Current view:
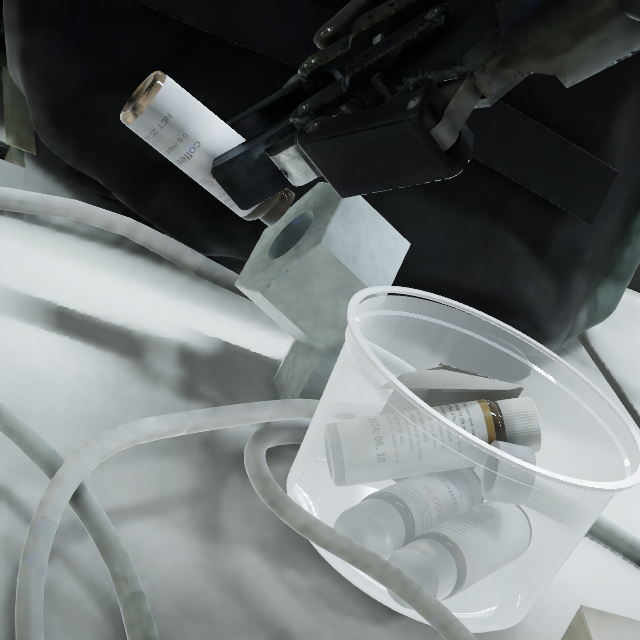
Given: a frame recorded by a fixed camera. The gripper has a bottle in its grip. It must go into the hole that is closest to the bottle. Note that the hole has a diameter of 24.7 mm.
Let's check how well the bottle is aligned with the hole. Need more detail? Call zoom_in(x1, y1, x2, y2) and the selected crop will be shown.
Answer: zoom_in(110, 0, 390, 280)
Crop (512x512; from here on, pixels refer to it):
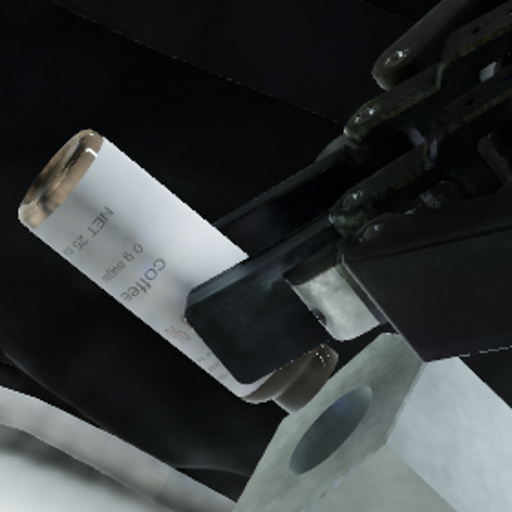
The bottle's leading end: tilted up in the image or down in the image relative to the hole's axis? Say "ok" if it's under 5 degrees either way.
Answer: ok
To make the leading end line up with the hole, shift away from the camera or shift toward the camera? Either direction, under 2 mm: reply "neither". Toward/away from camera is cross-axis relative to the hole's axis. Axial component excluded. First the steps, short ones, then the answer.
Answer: Leading end at (312, 383), hole at (330, 430)
Gap along the axis ≈ 11.8 mm
Pushed straight in, it lands at (351, 419)
Its miss has a component of 8.8 px toward the camera
Scale that way ≈ 1.47 px/mm
Offset = 8.8 / 1.47 = 6.0 mm
Answer: away
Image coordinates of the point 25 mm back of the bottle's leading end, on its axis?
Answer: (221, 309)
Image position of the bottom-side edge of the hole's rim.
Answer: (290, 473)
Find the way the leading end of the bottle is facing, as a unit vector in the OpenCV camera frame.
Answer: [0.74, 0.59, 0.33]
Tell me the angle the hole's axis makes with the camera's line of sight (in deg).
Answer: 72
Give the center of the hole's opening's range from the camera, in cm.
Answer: 60.5 cm
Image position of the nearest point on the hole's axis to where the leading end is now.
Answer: (291, 394)
